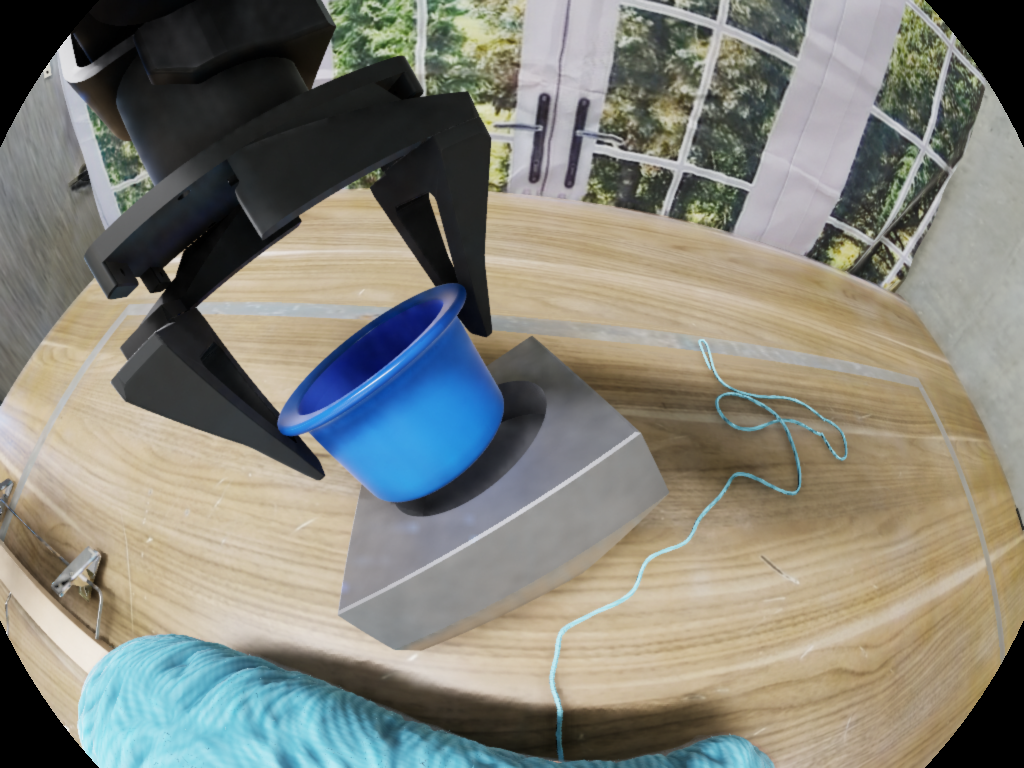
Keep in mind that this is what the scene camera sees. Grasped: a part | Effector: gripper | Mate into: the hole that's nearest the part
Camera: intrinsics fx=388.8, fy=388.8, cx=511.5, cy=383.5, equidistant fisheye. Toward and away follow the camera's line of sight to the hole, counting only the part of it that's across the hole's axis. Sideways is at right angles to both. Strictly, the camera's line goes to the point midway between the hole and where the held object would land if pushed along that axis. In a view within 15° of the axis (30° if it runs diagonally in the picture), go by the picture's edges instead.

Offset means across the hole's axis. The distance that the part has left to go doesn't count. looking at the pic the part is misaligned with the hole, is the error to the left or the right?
to the left
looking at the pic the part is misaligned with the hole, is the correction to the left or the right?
to the right
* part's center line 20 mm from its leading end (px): [405, 402]
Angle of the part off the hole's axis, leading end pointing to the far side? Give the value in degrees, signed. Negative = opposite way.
5
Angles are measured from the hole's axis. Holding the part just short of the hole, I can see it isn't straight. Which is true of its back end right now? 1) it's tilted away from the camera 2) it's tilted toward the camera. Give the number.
2
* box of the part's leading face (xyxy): [371, 386, 505, 504]
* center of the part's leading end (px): [434, 439]
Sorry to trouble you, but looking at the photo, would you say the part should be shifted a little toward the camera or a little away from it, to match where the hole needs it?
toward
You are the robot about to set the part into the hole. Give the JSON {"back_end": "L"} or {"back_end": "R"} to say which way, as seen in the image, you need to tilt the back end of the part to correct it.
{"back_end": "L"}
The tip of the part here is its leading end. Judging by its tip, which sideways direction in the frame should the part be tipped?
Right
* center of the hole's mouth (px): [464, 441]
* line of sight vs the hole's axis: 64 deg
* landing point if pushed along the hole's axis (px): [439, 445]
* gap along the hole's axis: 3.4 mm
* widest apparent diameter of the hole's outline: 187 px
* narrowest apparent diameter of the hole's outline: 85 px
